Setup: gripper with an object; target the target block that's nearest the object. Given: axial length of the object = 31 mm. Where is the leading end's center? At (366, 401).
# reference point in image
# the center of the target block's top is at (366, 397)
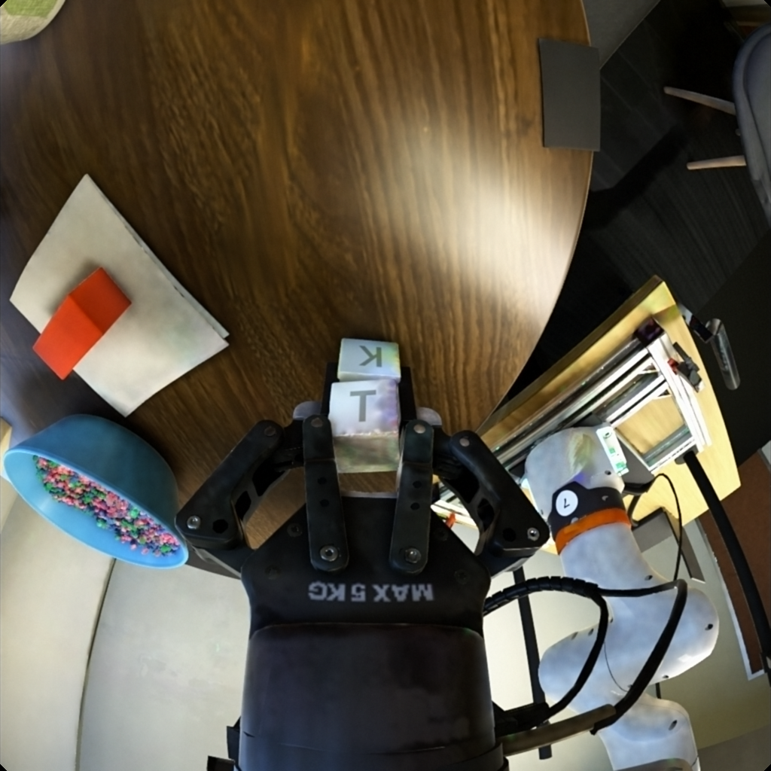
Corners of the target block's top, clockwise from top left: (337, 372), (401, 376), (393, 420), (335, 416)
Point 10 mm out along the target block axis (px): (366, 412)
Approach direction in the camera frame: [-0.02, -0.67, 0.75]
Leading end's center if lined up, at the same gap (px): (366, 401)
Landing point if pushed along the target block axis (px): (366, 397)
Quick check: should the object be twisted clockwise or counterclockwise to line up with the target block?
clockwise
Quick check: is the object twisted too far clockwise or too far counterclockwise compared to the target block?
counterclockwise
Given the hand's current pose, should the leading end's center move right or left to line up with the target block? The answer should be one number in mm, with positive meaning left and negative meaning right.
0
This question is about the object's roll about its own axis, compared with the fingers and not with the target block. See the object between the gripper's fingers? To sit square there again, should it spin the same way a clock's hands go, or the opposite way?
It should spin the same way as a clock's hands, by 10.0°.
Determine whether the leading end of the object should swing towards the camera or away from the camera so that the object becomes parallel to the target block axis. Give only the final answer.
Away
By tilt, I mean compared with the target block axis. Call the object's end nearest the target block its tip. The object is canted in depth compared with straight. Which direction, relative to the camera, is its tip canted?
Toward the camera
